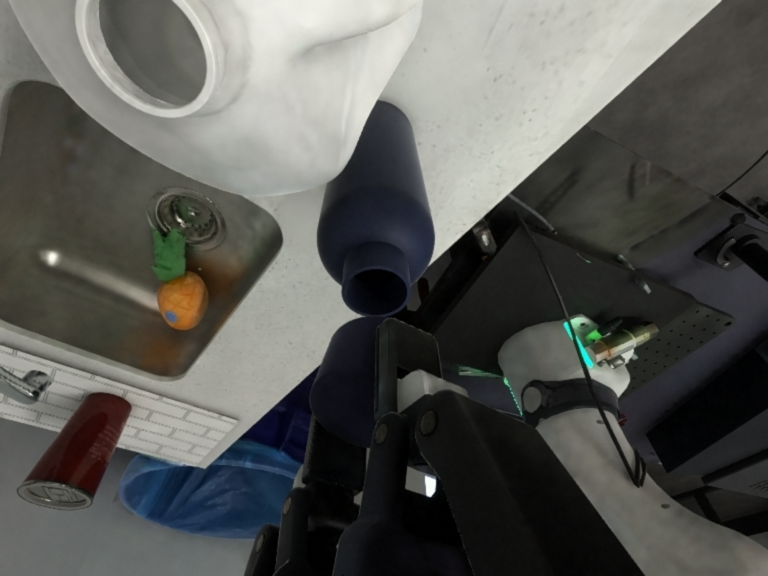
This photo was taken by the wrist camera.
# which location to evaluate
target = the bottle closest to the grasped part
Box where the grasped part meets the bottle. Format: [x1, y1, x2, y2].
[240, 180, 590, 530]
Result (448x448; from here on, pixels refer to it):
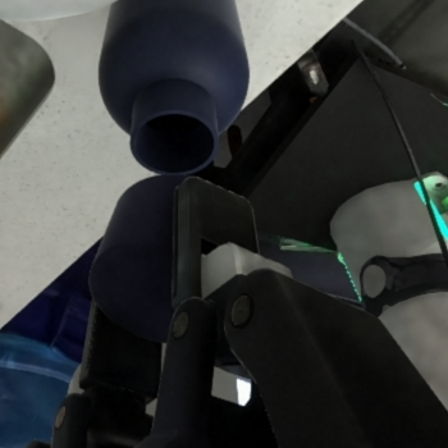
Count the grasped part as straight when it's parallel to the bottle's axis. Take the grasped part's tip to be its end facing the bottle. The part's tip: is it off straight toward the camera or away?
Away, by 7.1°.
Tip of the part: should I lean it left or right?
Left.
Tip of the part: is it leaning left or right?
Right.
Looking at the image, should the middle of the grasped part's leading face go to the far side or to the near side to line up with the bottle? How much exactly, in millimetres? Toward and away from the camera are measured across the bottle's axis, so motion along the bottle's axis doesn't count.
Far side, 13.1 mm
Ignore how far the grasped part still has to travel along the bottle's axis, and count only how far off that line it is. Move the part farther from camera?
Yes
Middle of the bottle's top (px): (174, 144)
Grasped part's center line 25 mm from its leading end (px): (166, 291)
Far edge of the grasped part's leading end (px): (180, 271)
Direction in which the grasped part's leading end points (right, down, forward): [0.15, -0.56, 0.82]
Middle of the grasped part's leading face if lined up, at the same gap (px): (175, 251)
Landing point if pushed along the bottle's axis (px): (179, 120)
